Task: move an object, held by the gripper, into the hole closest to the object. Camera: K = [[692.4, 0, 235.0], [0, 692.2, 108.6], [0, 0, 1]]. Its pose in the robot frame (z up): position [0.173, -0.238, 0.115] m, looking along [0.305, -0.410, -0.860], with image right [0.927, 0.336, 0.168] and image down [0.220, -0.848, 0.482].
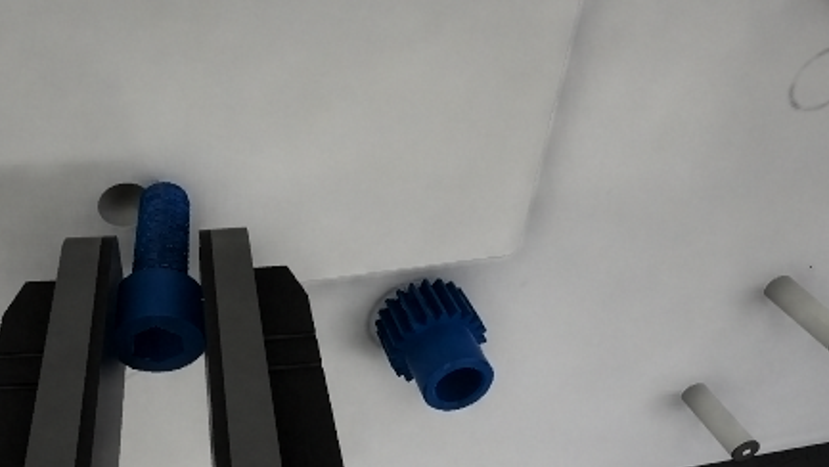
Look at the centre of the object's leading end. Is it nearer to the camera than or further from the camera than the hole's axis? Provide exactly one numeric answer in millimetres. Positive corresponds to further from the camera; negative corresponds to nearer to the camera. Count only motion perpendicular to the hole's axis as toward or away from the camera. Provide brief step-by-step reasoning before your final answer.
Leading end at (164, 200), hole at (125, 206)
Gap along the axis ≈ 1.4 mm
Pushed straight in, it lands at (164, 195)
Its miss has a component of 6.5 px nearer to the camera
Scale that way ≈ 4.83 px/mm
Offset = 6.5 / 4.83 = 1.3 mm
Final answer: -1.3

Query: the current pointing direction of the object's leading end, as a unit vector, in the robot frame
[0.07, 0.16, -0.99]

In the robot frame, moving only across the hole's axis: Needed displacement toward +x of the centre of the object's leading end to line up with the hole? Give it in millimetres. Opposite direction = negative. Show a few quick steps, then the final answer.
Move to the right ≈ -6.5 mm, along [0.94, 0.35, 0.00]
Move further from the camera ≈ 1.3 mm, along [0.35, -0.94, 0.00]
x: -6.5 × 0.94 + 1.3 × 0.35 = -5.7 mm
Final answer: -5.7

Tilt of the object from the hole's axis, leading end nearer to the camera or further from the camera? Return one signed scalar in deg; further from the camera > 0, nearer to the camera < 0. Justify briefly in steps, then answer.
Leading end at (164, 200)
20 mm back along its center line: (160, 298)
If it were straight, that would be at (176, 285)
The difference has a component of 12.8 px further from the camera
At about 5.24 px/mm, that's 12.8 / 5.24 = 2.4 mm
Its tail end leans asin(2.4 / 20) = 7° that way, so its leading end points nearer to the camera
Final answer: -7

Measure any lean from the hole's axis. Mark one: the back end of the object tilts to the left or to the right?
left

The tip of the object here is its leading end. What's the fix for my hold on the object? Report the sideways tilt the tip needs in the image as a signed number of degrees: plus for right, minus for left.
-7°

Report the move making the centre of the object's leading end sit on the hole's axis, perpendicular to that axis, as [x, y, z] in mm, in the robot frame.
[-5.6, -3.5, 0.0]

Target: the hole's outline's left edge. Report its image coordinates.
(98, 209)

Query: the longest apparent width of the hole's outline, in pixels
54

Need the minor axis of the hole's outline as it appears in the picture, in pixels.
43

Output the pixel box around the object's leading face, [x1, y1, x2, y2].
[139, 181, 189, 218]

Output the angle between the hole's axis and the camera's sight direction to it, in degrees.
37

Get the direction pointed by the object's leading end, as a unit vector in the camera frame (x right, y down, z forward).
[-0.05, -0.59, 0.80]

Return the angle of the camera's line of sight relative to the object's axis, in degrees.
44
